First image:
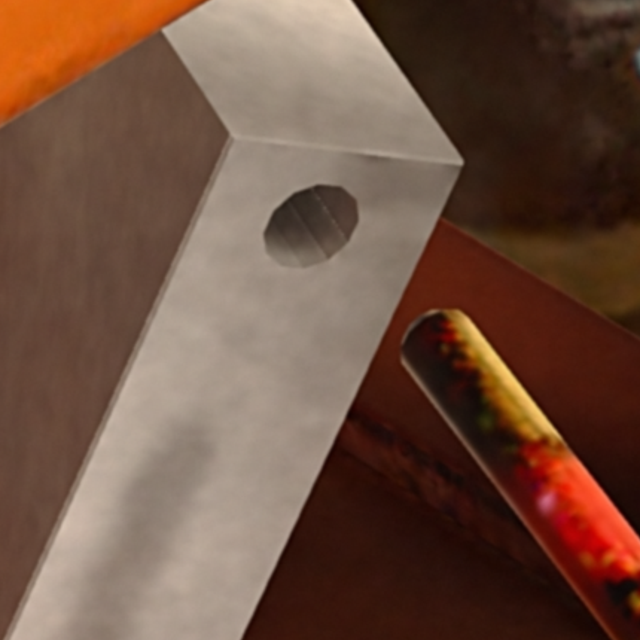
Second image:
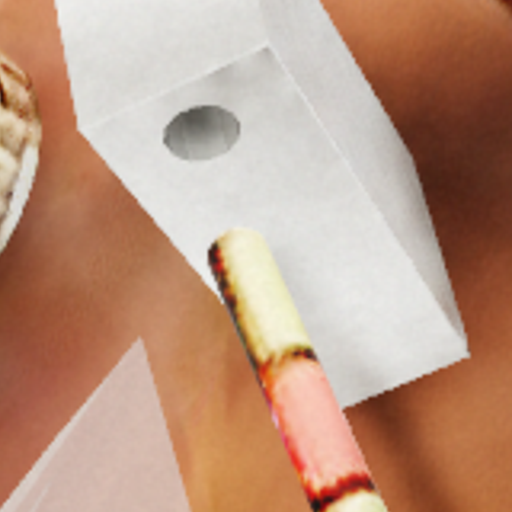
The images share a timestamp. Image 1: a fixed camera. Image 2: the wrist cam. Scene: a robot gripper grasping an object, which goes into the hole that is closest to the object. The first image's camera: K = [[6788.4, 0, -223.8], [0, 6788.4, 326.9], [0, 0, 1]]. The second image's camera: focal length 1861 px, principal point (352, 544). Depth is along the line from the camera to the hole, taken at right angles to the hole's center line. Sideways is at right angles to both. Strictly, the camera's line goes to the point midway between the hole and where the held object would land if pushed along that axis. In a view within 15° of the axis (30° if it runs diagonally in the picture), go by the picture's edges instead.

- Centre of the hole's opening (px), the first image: (311, 226)
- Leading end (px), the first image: (427, 329)
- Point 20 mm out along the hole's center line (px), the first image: (396, 355)
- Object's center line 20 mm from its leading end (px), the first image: (538, 474)
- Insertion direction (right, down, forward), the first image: [-0.33, -0.59, 0.74]
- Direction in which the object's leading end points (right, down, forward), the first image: [-0.43, -0.64, 0.64]
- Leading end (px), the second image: (231, 241)
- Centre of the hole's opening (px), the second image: (201, 133)
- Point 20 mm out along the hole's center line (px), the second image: (230, 260)
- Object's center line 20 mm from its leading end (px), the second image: (290, 375)
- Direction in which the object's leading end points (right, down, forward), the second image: [-0.35, -0.80, 0.48]
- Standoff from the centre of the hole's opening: 20.3 mm
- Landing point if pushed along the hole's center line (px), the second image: (202, 112)
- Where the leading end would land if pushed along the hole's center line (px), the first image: (339, 199)
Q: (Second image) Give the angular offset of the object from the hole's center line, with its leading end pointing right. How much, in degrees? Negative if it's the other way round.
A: -8
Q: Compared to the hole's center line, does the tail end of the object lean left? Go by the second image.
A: No
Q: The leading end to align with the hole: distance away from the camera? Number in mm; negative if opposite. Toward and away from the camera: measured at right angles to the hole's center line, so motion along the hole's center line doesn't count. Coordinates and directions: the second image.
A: 3.5
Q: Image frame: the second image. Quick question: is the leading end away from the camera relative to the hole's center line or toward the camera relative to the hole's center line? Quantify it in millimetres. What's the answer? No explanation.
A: 3.5 mm toward
